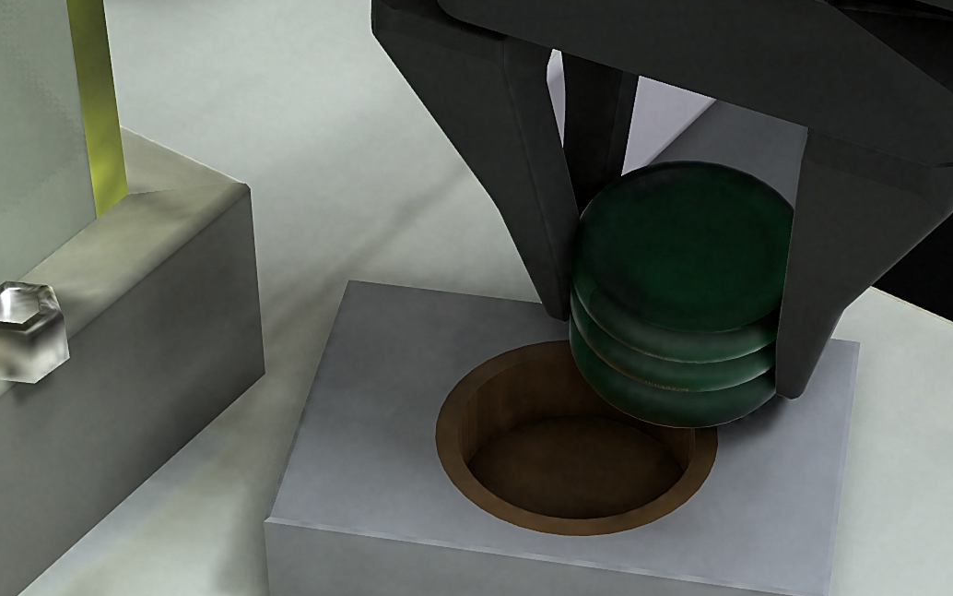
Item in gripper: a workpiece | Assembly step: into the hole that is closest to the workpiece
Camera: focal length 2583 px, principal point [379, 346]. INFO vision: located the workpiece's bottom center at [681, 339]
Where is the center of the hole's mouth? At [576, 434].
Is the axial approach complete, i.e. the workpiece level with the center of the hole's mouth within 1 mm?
no
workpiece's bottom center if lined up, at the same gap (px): [577, 400]

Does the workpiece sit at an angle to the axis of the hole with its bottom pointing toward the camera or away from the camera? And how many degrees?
away, 10°

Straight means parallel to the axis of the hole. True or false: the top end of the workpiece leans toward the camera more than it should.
True

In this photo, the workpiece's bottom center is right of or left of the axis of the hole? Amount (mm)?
right, 15 mm

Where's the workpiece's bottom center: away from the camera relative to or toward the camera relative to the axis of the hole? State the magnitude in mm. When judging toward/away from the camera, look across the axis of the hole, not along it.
away, 15 mm

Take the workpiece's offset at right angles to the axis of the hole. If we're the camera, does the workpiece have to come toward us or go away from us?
toward us
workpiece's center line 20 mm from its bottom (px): [691, 255]
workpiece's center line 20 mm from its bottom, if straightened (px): [688, 238]
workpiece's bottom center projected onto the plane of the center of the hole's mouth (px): [679, 373]
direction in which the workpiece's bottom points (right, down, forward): [0.02, 0.62, 0.79]

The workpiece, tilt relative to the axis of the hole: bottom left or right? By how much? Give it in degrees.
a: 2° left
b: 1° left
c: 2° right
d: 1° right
a

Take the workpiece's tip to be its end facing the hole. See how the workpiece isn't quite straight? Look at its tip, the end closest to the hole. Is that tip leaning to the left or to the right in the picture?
Left
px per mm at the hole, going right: 6.6
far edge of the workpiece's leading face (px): [684, 253]
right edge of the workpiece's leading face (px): [795, 347]
